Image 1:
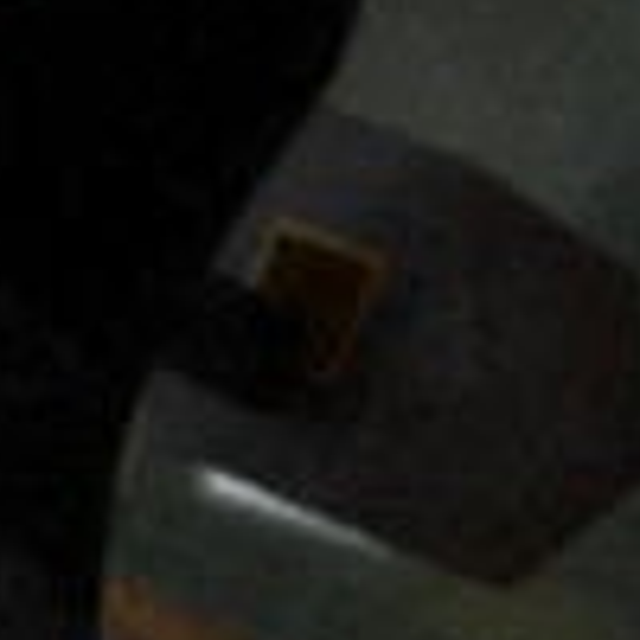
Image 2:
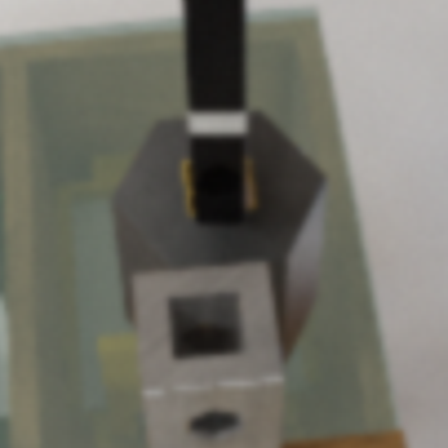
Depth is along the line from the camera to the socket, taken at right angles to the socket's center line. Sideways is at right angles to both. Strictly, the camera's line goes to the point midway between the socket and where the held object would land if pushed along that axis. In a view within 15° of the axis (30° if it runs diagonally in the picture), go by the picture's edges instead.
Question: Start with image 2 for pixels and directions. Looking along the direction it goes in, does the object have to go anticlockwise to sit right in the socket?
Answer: Yes
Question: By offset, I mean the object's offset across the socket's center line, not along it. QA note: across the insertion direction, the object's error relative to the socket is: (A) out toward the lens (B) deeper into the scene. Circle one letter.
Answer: A
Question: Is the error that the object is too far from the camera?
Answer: No
